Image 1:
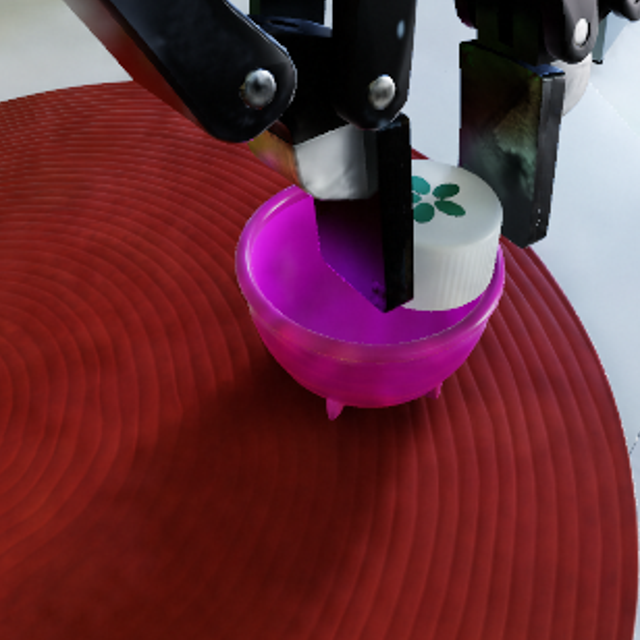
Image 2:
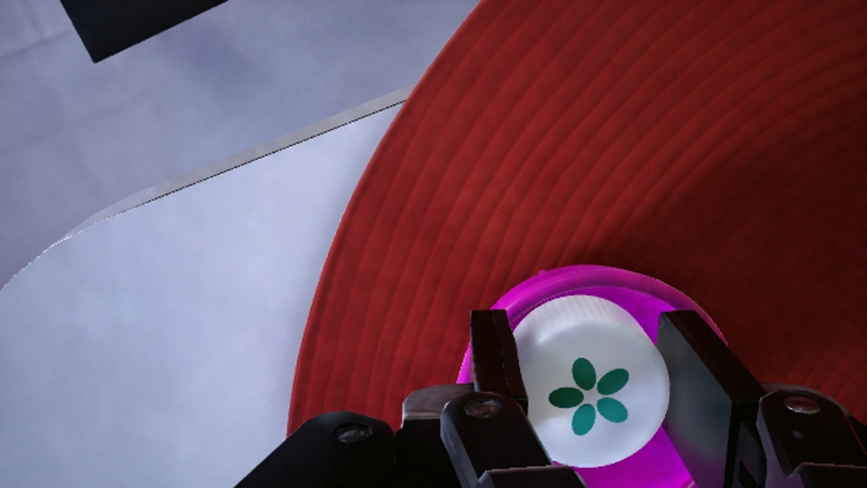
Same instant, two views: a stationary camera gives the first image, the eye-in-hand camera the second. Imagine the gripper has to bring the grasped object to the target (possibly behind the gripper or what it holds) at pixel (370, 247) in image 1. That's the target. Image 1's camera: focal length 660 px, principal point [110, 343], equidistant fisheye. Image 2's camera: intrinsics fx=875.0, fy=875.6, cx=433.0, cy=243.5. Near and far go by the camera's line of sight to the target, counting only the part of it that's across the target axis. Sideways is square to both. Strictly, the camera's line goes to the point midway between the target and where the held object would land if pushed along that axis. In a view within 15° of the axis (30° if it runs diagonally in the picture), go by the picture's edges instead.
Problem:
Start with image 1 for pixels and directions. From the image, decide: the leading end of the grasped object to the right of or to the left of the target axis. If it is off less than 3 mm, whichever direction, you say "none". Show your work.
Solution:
Leading end at [423, 261], target at [370, 247]
Gap along the axis ≈ 1.8 mm
Pushed straight in, it lands at [422, 268]
Its miss has a component of 52.9 px to the right
Scale that way ≈ 4.63 px/mm
Offset = 52.9 / 4.63 = 11.4 mm
Answer: right
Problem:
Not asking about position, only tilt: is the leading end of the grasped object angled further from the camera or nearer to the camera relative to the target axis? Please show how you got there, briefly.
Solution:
Leading end at [423, 261]
10 mm back along its center line: [426, 223]
If it were straight, that would be at [426, 224]
The difference has a component of 0.9 px further from the camera
At about 3.24 px/mm, that's 0.9 / 3.24 = 0.3 mm
Its rear end leans asin(0.3 / 10) = 2° that way, so its leading end points nearer to the camera
Answer: nearer
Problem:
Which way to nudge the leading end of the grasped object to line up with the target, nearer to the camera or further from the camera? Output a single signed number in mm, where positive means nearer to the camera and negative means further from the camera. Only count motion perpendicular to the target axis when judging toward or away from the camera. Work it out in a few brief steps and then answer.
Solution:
Image 1: leading end at [423, 261], target at [370, 247]
Image 2: leading end at [576, 364], target at [598, 412]
Let g be the gap along the axis, d the offset away from image 1's camera, and s the offset to the right in image 1
s ≈ 11.4 mm
In image 1 it looks -2.4 mm out along the axis: 0.75 g + 0.66 d - 0.03 s = -2.4
In image 2 it looks 0.7 mm across the axis (right is positive): -0.94 d - 0.35 s = 0.7
Solving: g = 1.6 mm, d = -5.0 mm
Answer: -5.0
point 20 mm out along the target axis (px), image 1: [372, 170]
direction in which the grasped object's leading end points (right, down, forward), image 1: [0.24, 0.66, 0.71]
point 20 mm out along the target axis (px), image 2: [623, 456]
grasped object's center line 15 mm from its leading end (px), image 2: [590, 394]
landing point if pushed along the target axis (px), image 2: [574, 361]
